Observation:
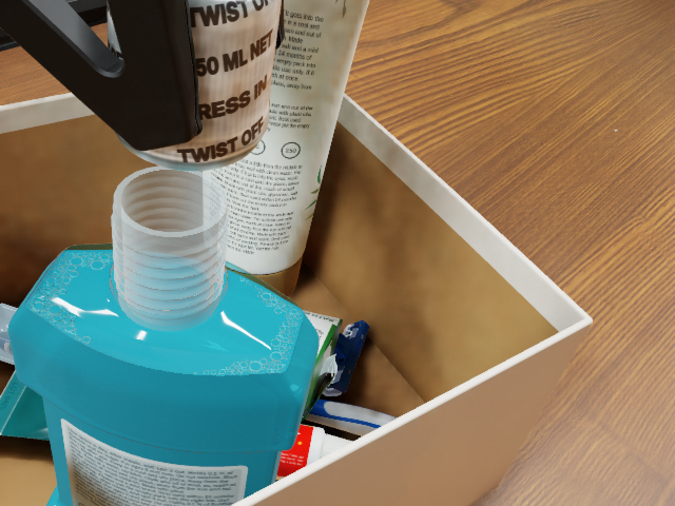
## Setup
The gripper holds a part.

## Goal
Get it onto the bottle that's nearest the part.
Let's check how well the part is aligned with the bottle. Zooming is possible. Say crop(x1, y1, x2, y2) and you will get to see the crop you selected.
crop(0, 0, 370, 370)
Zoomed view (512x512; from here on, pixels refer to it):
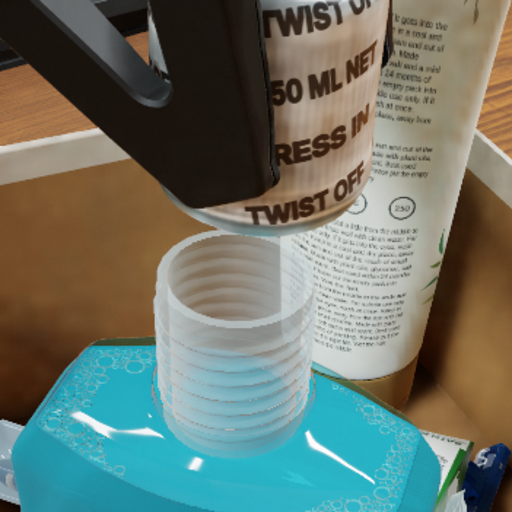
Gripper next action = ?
Shift the part 3.2 mm to the left and 10.1 mm nearer to the camera. Then push it straight on.
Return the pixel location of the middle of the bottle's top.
(236, 275)
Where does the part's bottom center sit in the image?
(260, 177)
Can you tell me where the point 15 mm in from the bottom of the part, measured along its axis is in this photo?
(265, 90)
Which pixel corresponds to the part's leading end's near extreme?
(259, 241)
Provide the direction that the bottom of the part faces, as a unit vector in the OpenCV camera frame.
[-0.18, 0.71, 0.68]
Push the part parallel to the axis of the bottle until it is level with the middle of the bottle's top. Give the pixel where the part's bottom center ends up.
(258, 236)
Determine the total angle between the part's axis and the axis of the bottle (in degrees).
1
